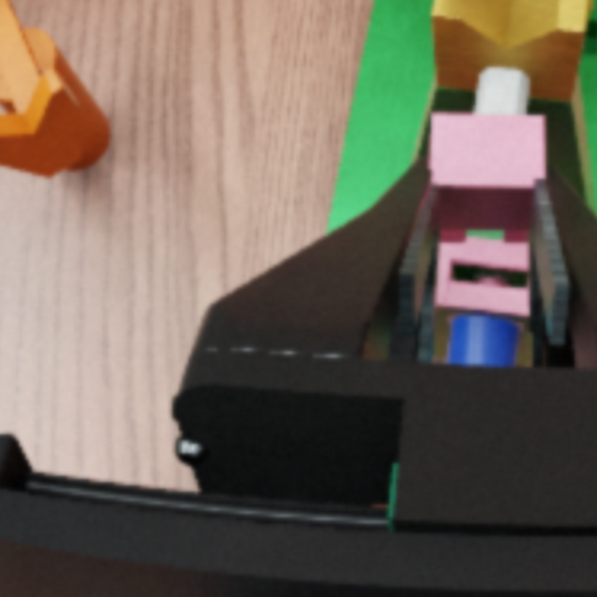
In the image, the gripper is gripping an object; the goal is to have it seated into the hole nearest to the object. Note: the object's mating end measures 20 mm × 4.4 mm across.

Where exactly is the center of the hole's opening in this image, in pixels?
(490, 274)

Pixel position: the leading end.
(484, 237)

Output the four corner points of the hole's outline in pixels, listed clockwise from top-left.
(452, 260), (529, 269), (527, 289), (449, 280)

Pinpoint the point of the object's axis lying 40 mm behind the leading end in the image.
(487, 161)

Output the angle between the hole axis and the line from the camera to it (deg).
18 degrees

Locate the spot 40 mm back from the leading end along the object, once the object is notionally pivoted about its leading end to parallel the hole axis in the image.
(486, 161)

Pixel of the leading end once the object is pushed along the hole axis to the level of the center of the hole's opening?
(482, 298)

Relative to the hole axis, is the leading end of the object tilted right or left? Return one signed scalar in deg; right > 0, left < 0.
0

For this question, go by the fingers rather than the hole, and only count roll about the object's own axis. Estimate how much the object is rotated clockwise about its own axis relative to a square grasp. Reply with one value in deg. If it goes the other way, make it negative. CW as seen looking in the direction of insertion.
-1

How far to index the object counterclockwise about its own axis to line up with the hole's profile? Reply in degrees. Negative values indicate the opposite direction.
-6

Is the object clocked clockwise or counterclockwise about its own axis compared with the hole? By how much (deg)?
Counterclockwise, 6 degrees

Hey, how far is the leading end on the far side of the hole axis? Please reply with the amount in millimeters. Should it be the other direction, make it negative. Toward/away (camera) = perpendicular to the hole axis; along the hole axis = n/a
-6.8

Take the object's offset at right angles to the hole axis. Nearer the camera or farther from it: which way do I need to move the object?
Farther from it.
